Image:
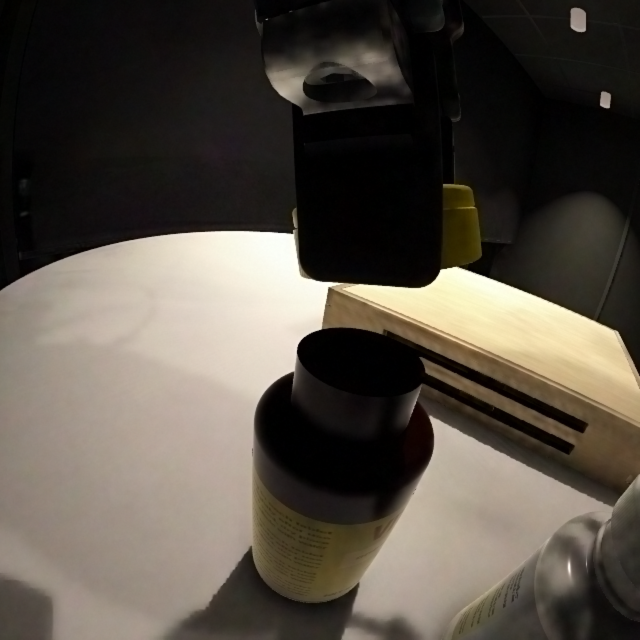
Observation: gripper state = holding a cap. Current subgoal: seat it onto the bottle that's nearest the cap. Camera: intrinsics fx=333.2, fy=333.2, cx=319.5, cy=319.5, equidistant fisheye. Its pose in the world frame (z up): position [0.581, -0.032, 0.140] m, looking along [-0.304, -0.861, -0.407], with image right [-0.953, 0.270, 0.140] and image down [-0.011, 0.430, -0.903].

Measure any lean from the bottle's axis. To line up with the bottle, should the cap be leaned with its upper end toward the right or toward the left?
Its upper end should be leaned toward the right.
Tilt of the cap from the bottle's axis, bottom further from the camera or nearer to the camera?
Nearer
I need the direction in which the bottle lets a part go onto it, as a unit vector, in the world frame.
[0.00, 0.00, -1.00]
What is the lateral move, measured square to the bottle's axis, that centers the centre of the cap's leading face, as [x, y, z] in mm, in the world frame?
[1.8, 0.1, 0.0]
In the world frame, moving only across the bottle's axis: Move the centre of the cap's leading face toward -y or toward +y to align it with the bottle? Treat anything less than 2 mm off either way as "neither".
neither
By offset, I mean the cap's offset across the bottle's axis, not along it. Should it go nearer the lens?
Yes
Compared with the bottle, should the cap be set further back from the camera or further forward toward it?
Further forward
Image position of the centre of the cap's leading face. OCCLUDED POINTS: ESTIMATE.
[390, 261]
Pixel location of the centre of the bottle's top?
[362, 356]
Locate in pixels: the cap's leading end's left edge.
[303, 272]
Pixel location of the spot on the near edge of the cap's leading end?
[385, 277]
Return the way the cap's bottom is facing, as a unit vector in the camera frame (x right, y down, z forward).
[0.15, 0.95, 0.27]
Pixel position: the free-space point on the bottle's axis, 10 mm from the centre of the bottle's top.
[370, 319]
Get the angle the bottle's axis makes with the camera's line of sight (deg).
61.1
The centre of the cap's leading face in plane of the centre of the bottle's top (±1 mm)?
No
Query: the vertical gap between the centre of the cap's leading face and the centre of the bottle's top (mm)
24.1
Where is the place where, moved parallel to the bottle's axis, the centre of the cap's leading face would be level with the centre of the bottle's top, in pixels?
[369, 356]
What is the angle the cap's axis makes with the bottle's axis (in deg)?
19.0
